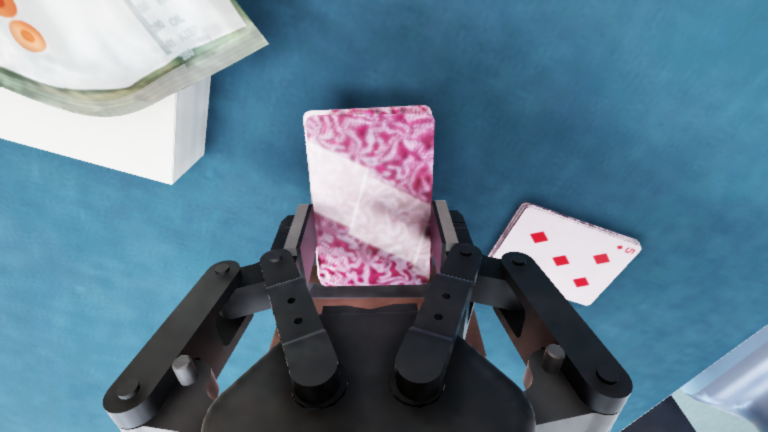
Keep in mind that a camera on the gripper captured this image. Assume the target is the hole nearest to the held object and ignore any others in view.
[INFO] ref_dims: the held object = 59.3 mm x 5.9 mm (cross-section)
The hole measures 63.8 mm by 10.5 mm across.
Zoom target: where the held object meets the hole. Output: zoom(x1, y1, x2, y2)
zoom(230, 30, 540, 340)
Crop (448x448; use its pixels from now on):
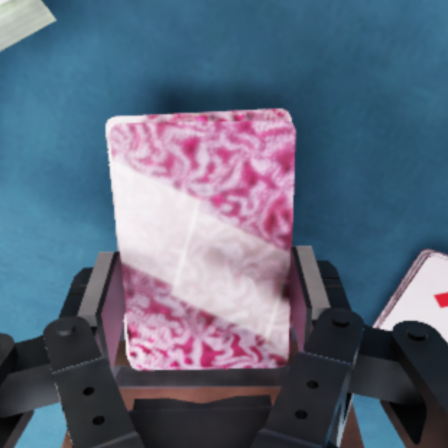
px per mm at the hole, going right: 2.8
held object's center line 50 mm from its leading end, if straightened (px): (206, 246)
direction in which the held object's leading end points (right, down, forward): [0.03, 0.93, 0.36]
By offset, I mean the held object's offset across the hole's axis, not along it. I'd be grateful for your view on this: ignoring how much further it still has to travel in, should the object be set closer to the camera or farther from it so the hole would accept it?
closer
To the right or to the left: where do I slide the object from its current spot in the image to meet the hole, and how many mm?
To the left, 2.5 mm
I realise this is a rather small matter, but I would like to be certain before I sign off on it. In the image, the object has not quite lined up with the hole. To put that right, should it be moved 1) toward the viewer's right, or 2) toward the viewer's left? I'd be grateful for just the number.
2
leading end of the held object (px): (209, 365)
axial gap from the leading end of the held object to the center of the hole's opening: 1.9 mm
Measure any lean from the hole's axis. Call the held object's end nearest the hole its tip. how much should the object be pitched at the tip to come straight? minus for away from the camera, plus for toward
-11°
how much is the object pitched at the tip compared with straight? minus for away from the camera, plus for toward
+11°
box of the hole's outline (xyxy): [115, 366, 292, 386]
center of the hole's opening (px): (203, 376)
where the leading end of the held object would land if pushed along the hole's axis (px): (209, 369)
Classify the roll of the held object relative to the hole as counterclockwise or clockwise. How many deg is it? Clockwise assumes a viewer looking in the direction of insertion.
counterclockwise, 1 degree
